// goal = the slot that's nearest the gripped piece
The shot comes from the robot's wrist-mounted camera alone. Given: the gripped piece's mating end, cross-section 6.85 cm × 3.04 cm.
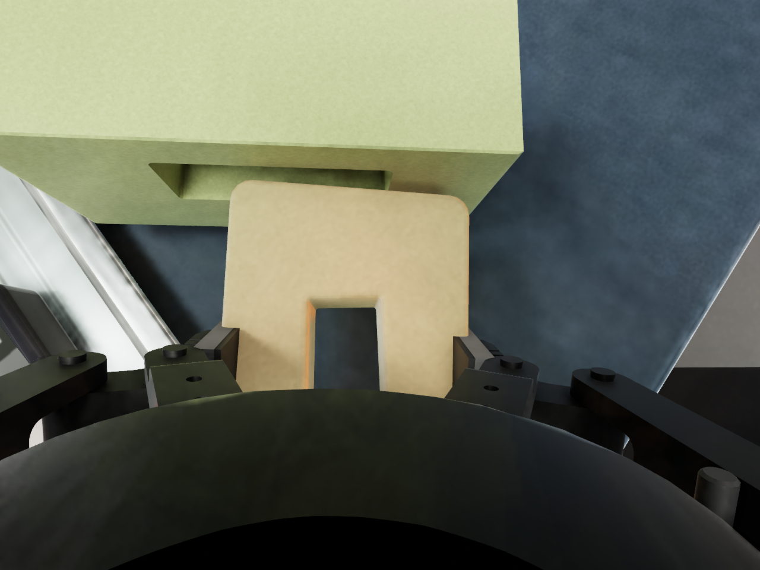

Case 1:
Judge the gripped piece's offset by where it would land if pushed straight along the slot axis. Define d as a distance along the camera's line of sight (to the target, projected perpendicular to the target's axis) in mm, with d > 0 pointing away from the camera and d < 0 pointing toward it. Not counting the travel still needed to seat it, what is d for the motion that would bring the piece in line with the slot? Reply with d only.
4.6
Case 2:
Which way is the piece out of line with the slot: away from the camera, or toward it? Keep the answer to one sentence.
It is out of line toward the camera.
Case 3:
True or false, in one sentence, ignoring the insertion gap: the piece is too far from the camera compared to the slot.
False, it is not too far from the camera.
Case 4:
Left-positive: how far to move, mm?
23.0 mm
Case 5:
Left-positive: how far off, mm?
-23.0 mm
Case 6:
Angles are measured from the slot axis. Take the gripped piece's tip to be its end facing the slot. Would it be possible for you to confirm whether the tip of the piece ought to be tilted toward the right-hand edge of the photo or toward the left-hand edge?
It ought to be tilted toward the left-hand edge.
